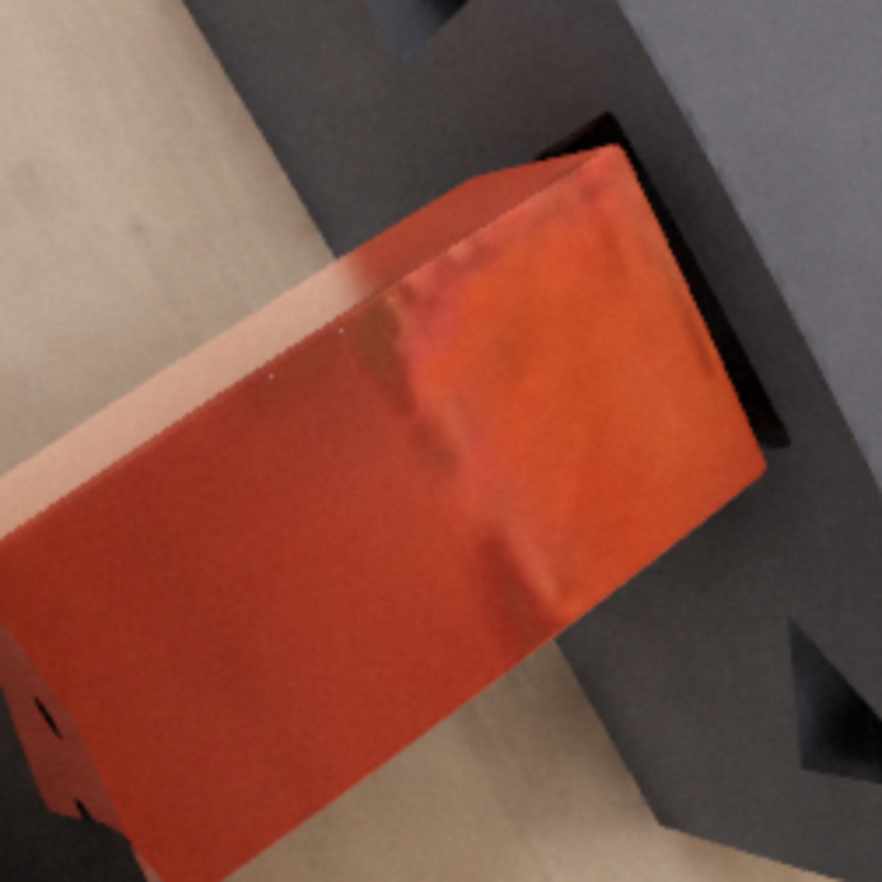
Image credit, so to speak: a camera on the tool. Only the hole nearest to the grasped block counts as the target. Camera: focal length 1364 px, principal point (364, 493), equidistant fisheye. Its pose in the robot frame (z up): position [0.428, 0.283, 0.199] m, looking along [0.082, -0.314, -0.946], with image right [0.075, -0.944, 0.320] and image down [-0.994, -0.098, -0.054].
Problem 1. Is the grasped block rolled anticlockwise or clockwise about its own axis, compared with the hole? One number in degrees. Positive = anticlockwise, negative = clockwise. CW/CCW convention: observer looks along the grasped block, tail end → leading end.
-9

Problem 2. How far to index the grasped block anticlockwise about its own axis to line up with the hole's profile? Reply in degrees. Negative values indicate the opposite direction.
9

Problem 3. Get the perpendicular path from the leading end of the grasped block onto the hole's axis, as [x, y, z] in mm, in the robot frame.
[-0.3, -0.2, -2.5]

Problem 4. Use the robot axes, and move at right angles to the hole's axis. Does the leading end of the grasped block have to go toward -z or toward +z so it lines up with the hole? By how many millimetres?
-z, 2.5 mm

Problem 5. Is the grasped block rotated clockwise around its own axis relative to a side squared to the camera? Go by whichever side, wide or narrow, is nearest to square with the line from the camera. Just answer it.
Yes

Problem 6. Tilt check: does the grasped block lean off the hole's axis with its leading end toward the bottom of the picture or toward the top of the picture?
Up

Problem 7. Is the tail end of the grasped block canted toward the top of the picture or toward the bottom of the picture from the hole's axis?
Down

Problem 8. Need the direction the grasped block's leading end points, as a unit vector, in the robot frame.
[0.63, -0.78, 0.05]

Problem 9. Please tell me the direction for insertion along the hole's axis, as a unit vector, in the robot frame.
[0.60, -0.80, 0.00]

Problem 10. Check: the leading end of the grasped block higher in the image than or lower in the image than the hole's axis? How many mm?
Higher, 0.1 mm

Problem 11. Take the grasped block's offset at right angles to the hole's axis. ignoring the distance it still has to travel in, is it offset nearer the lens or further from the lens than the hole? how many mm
nearer the lens, 2.6 mm

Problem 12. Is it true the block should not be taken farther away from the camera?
No

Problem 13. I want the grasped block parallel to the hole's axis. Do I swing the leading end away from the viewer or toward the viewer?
Away

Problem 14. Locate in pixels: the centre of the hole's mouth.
(625, 307)

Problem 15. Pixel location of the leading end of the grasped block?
(619, 309)

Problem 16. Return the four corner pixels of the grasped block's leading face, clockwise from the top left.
(476, 172), (622, 140), (776, 467), (616, 442)

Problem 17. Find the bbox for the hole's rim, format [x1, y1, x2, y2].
[478, 108, 794, 468]

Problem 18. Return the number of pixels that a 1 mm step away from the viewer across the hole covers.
4.6

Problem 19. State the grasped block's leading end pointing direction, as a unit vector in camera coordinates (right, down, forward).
[0.80, -0.55, 0.25]

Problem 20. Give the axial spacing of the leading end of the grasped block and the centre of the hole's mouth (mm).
2.3 mm

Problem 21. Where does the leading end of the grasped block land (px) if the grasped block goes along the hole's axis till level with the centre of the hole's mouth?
(635, 300)
